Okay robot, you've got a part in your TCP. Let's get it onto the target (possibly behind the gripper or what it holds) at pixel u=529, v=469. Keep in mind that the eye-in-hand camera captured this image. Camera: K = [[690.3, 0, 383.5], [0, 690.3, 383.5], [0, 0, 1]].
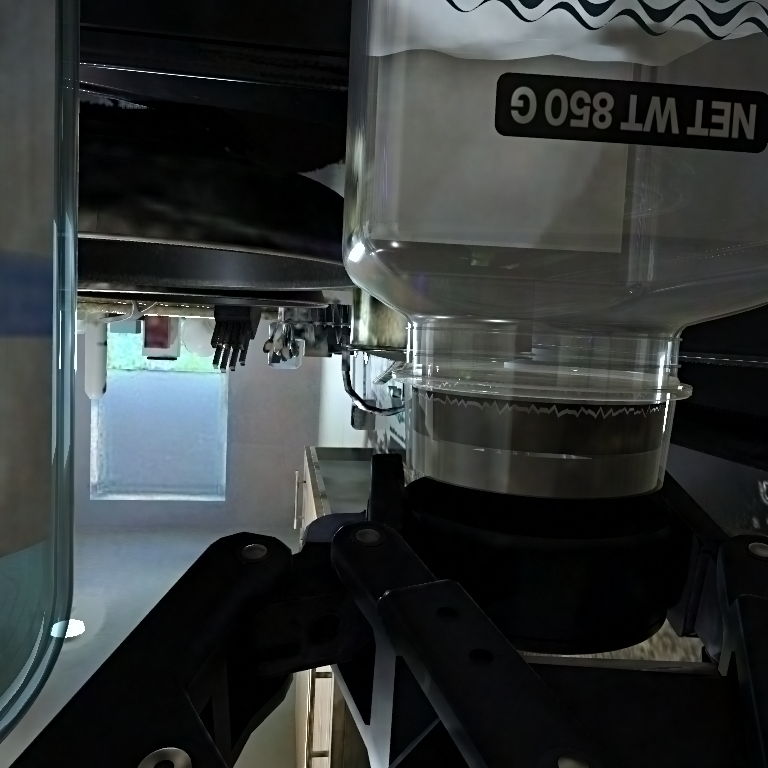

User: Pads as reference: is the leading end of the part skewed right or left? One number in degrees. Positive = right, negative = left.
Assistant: -0.1

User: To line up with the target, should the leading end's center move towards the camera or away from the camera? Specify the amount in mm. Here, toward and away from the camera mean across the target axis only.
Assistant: 8 mm towards

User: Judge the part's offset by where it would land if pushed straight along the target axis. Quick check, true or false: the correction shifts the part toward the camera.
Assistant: True

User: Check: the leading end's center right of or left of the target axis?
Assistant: right

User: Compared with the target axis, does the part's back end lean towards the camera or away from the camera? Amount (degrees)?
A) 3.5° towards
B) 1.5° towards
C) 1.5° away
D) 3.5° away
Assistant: C

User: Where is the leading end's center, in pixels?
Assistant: (532, 498)

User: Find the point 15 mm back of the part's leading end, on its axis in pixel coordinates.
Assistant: (527, 568)

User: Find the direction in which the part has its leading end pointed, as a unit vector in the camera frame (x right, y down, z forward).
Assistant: [0.04, -0.99, -0.10]

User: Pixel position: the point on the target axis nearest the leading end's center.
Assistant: (527, 507)

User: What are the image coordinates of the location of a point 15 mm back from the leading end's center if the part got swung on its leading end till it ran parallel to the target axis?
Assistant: (527, 569)

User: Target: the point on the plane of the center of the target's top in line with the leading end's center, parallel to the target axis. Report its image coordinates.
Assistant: (534, 462)

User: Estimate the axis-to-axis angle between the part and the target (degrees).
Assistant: 1.5
